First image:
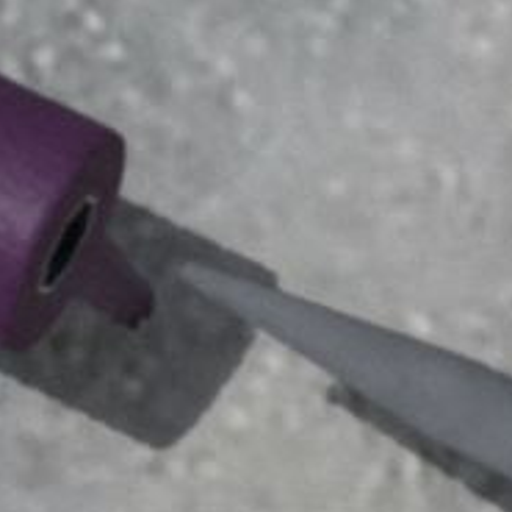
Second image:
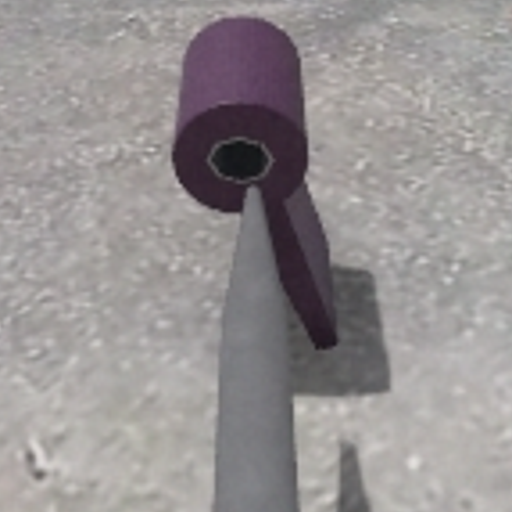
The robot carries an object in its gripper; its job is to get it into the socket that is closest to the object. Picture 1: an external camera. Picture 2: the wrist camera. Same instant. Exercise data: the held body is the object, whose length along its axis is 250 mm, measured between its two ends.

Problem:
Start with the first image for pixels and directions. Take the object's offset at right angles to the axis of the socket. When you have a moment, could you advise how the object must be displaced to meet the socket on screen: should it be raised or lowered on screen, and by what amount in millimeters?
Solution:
Lowered, 2.5 mm
